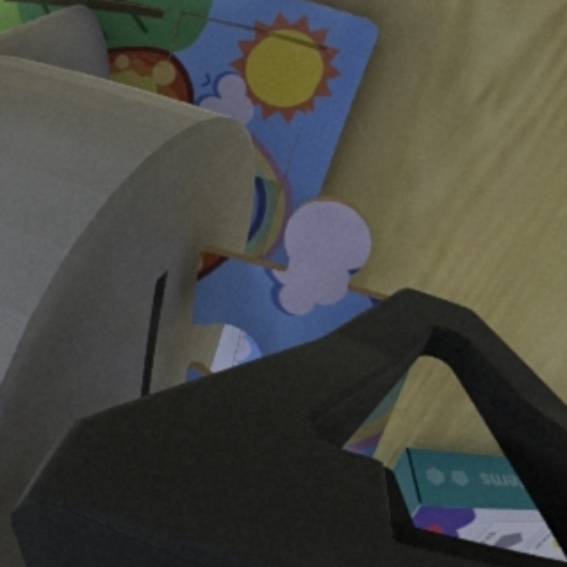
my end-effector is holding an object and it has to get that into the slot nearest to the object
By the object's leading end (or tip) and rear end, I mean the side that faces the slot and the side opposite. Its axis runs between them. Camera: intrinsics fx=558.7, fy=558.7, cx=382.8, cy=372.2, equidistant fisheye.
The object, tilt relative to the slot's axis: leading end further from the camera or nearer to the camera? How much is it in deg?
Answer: further, 1.1°
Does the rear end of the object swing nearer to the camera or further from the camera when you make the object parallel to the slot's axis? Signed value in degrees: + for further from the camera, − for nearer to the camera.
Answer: +1.1
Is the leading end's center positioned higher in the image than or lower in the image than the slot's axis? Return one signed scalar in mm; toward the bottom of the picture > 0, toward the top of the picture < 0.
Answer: -20
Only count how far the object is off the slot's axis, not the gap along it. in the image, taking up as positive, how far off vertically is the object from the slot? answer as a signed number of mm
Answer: +20 mm
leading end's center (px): (190, 342)
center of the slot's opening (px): (141, 431)
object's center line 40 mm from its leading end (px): (385, 396)
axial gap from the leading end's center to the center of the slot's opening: 3 mm
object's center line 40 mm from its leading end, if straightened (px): (379, 414)
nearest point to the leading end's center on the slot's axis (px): (156, 437)
